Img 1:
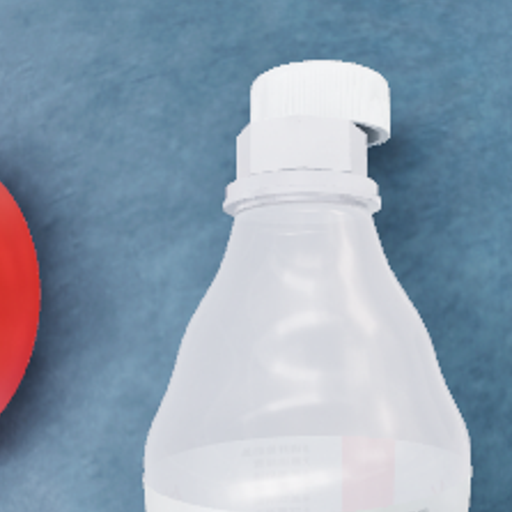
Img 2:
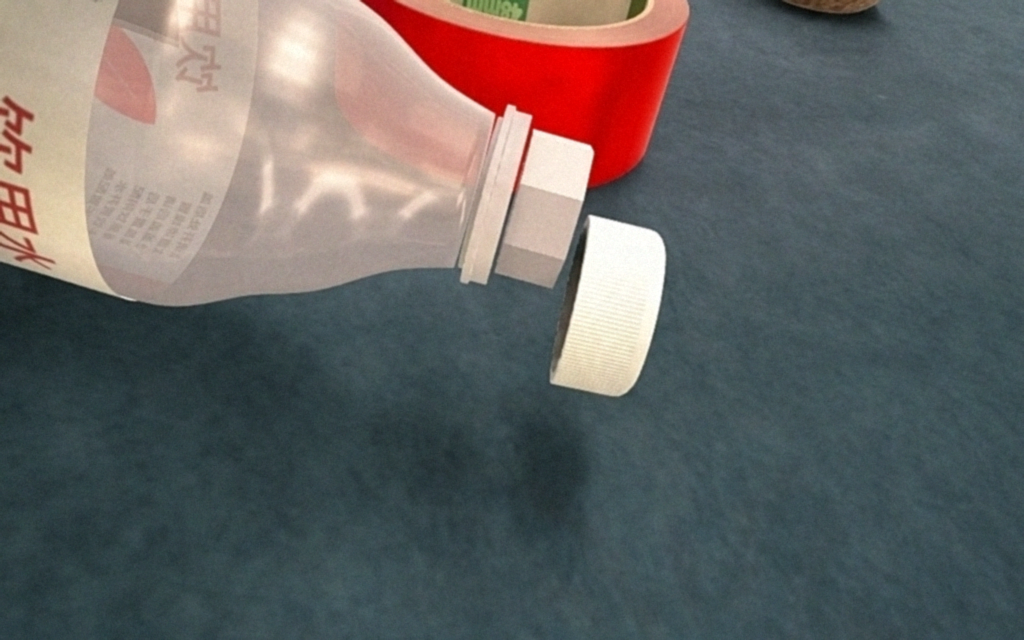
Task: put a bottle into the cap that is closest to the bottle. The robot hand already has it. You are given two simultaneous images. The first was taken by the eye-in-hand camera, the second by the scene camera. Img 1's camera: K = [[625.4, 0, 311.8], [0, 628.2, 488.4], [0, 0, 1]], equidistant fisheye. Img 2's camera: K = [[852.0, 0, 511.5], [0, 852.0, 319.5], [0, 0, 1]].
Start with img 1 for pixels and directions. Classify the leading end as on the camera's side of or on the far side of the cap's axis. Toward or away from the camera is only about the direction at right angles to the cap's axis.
Camera's side
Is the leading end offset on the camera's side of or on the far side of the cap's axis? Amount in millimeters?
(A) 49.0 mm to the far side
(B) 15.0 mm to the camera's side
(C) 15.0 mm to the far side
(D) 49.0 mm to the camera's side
B
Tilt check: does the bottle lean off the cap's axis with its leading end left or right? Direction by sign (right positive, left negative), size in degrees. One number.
0
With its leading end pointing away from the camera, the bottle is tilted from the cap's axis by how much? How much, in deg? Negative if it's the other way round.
3
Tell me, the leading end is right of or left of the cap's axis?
Left
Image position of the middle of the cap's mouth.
x=320, y=136
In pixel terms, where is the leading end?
x=301, y=134
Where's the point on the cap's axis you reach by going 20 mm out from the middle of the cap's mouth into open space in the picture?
x=322, y=220
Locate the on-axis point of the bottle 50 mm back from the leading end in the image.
x=304, y=372
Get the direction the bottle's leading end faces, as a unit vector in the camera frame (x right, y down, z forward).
[-0.02, -0.97, -0.26]
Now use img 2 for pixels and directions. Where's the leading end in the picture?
x=572, y=216
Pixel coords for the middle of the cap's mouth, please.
x=569, y=299
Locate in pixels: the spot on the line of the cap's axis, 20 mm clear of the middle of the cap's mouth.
x=463, y=275
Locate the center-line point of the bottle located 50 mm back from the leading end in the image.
x=296, y=140
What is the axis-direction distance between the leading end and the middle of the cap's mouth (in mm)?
3.1 mm
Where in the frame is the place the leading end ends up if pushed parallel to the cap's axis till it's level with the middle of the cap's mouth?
x=589, y=220
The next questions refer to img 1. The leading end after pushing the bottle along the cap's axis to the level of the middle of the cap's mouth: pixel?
x=300, y=120
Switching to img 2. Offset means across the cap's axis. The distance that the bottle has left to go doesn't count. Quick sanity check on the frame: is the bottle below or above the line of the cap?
Above
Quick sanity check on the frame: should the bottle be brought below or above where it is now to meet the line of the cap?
Below
